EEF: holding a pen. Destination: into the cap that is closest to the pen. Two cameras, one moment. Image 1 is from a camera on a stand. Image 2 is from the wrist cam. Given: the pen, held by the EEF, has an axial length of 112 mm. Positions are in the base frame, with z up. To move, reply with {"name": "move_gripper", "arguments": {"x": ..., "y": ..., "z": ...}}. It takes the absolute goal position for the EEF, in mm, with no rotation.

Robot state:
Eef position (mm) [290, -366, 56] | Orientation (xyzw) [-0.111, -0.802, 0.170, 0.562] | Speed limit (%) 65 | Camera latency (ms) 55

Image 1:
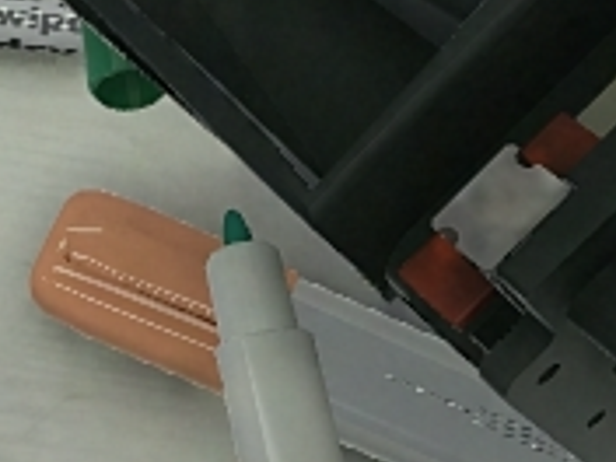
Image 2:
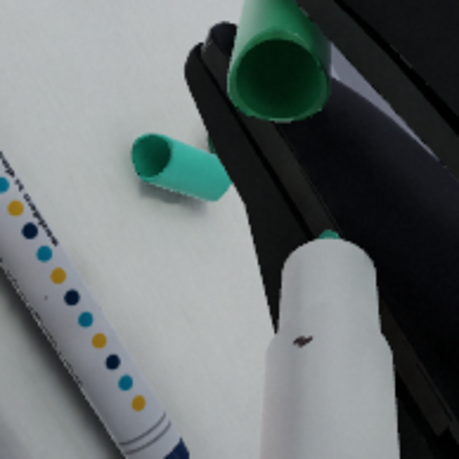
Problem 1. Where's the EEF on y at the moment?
-366 mm
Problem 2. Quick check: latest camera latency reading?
55 ms
